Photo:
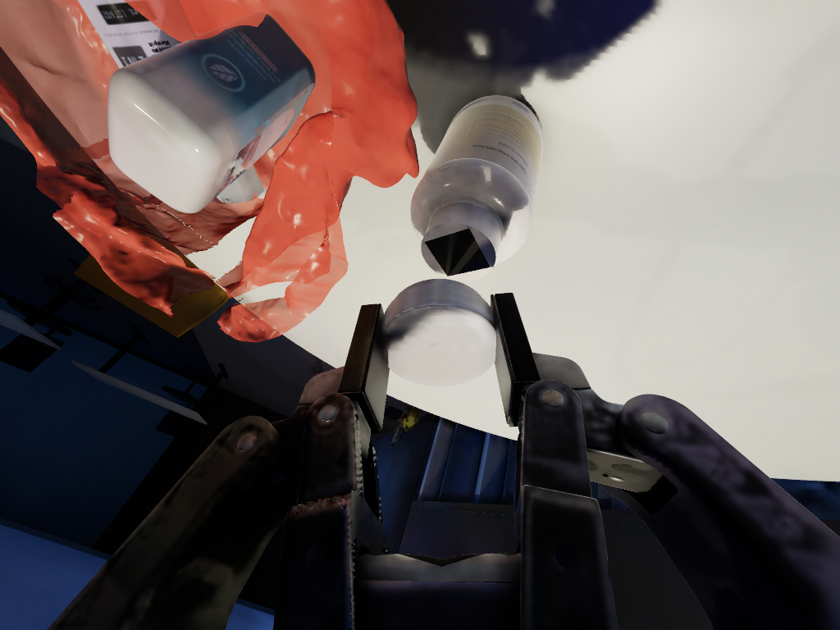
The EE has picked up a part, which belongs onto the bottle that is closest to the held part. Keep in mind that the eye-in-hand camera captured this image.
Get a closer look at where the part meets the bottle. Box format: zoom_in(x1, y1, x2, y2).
zoom_in(360, 180, 550, 370)
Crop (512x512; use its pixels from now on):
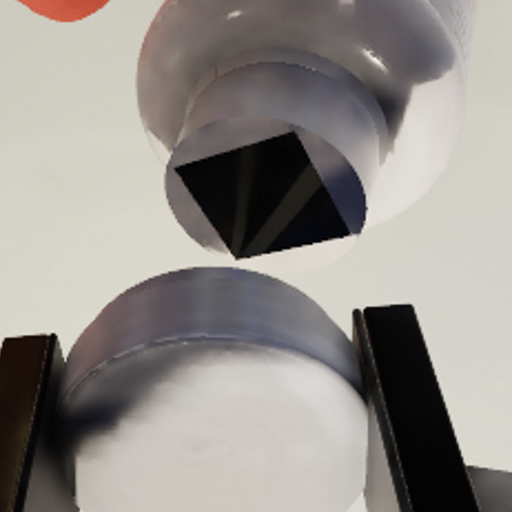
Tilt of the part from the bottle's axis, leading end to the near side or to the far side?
Far side
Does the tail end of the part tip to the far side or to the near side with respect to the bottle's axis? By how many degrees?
Near side, 15.7°
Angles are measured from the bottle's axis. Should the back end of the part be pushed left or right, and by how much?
Left, 12.0°
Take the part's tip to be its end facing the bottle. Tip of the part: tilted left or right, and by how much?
Left by 12.0°
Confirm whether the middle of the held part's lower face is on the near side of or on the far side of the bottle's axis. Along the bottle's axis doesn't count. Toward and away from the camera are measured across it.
Far side
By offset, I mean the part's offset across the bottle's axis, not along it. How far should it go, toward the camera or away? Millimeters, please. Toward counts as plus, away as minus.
+2.2 mm
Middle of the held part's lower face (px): (211, 376)
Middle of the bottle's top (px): (262, 201)
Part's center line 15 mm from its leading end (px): (211, 457)
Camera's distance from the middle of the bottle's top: 13.5 cm
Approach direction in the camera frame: [0.29, -0.78, 0.56]
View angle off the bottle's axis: 43.8°
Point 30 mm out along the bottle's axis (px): (212, 350)
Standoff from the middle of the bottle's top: 32.6 mm
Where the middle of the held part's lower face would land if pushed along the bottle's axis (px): (264, 213)
